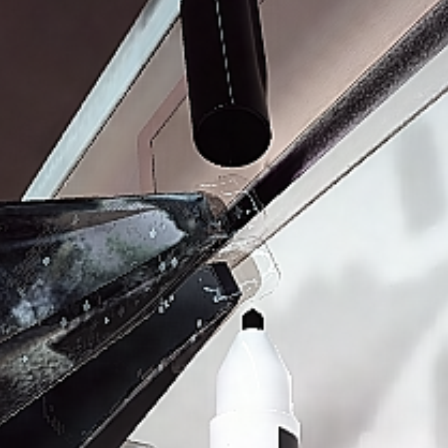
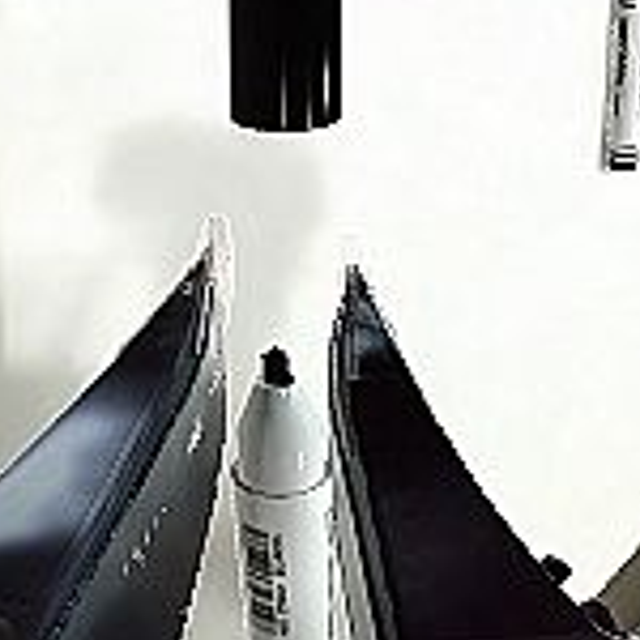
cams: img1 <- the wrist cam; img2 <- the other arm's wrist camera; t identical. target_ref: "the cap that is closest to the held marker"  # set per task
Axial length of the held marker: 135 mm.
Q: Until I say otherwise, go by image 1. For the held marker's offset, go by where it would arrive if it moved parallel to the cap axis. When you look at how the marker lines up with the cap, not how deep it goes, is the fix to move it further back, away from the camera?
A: No
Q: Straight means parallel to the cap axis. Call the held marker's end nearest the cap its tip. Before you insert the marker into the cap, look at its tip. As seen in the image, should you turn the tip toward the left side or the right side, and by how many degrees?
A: The left side, 5 degrees
